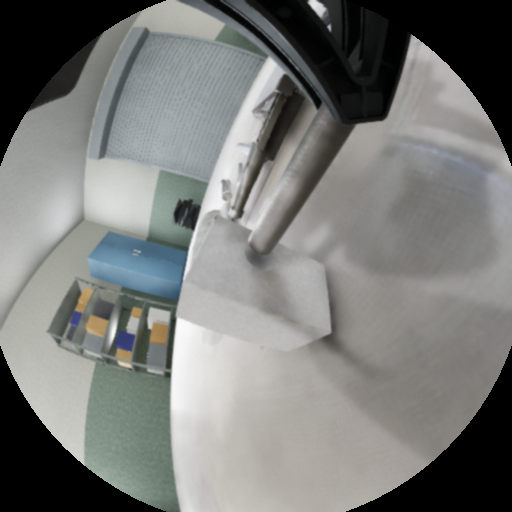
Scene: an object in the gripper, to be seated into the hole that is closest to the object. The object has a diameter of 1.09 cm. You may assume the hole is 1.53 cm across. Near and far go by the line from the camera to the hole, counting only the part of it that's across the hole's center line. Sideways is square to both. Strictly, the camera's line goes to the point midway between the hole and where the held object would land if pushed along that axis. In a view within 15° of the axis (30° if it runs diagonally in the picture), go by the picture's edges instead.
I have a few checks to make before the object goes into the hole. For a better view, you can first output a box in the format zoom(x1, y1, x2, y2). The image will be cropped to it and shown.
zoom(190, 140, 340, 290)
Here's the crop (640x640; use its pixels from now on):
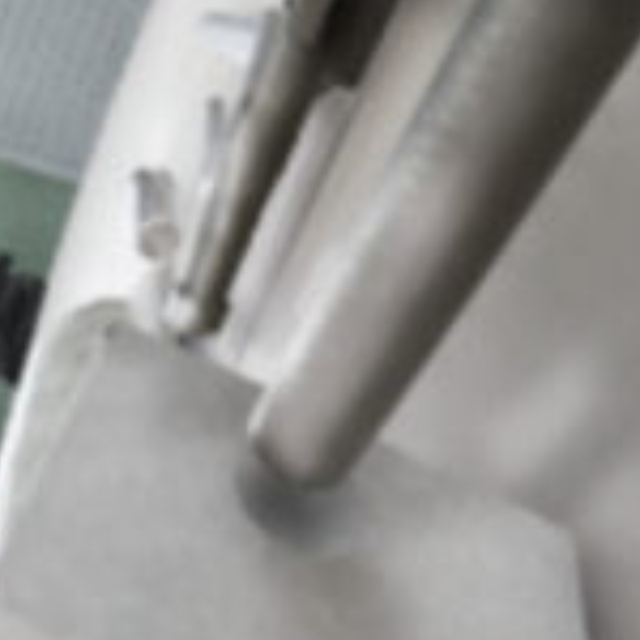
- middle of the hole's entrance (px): (302, 493)
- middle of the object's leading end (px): (298, 451)
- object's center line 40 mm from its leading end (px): (522, 78)
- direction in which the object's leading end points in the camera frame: [-0.37, 0.61, 0.70]
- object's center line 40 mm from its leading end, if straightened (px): (551, 93)
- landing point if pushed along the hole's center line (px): (273, 486)
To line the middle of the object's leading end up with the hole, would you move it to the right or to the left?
right
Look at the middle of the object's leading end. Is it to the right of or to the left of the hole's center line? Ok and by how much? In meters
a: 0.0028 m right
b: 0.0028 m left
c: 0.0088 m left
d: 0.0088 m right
b
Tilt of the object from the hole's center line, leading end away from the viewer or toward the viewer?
away
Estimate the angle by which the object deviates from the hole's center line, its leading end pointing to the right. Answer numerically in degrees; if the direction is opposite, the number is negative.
3
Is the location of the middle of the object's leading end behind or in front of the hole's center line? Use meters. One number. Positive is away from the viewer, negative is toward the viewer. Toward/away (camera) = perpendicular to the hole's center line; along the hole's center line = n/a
-0.0017
